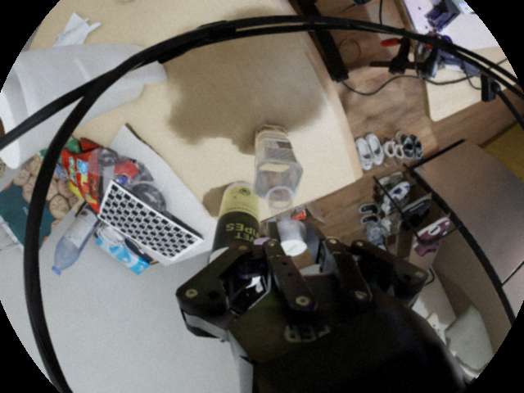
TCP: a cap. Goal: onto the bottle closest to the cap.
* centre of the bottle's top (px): (281, 210)
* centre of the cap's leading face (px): (287, 229)
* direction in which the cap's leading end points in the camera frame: [-0.04, -0.69, 0.72]
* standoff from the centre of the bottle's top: 25.7 mm
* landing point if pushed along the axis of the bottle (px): (285, 211)
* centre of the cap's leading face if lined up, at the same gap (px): (284, 227)
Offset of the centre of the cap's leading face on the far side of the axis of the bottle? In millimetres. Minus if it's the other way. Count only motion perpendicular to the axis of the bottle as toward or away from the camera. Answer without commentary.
3.3
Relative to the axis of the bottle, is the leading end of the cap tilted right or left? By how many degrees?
0°
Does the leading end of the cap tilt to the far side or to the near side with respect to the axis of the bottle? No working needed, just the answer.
near side
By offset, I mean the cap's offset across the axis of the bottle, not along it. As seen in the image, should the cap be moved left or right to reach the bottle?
Left
